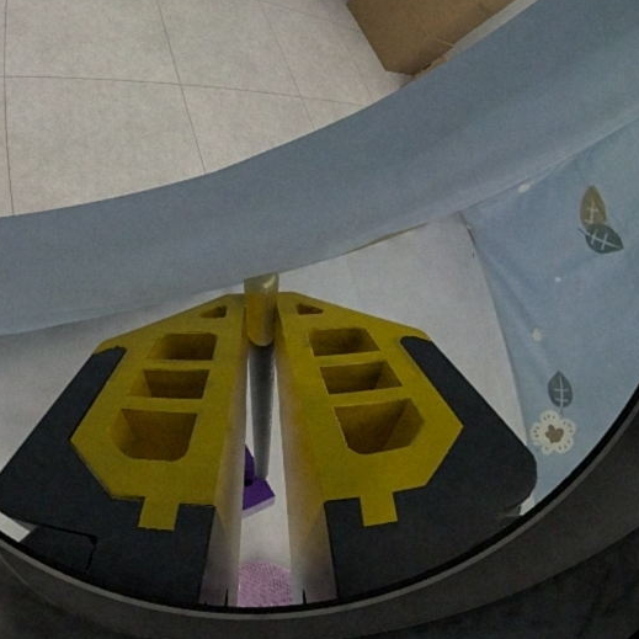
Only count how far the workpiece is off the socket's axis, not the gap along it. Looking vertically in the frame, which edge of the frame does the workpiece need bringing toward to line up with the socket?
The bottom edge
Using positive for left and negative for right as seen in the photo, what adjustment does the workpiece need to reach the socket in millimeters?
+8.5 mm
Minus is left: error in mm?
8.5 mm
